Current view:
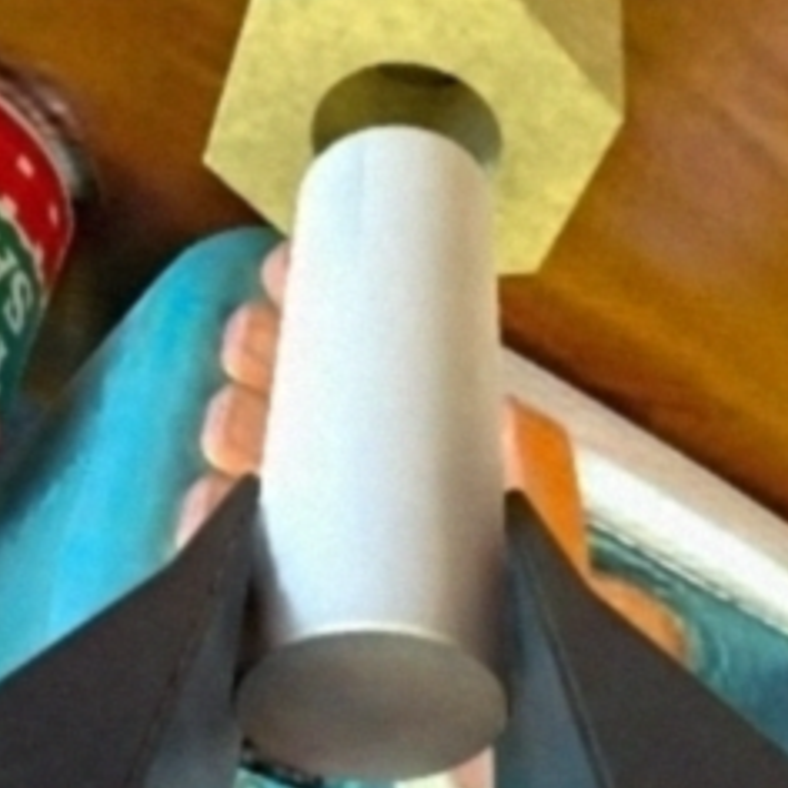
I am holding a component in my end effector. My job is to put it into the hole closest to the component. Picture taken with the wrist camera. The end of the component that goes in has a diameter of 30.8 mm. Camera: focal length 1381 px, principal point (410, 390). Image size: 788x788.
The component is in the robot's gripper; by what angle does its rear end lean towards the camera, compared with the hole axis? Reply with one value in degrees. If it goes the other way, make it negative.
4

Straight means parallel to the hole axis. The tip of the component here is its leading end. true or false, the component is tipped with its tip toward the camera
false

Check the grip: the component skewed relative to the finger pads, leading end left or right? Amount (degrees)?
1 degree left

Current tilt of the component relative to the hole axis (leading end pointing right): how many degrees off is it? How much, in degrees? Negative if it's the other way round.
-5

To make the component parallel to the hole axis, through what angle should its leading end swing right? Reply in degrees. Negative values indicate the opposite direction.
5
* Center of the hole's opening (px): (406, 143)
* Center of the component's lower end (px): (396, 206)
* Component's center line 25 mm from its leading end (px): (394, 311)
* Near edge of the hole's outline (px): (419, 62)
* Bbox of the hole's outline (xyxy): [310, 62, 502, 217]
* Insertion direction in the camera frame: [0.09, -0.73, 0.68]
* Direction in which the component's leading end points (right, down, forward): [0.01, -0.69, 0.72]
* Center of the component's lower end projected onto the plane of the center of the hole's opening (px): (406, 142)
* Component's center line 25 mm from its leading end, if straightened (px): (378, 317)
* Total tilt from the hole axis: 6 degrees
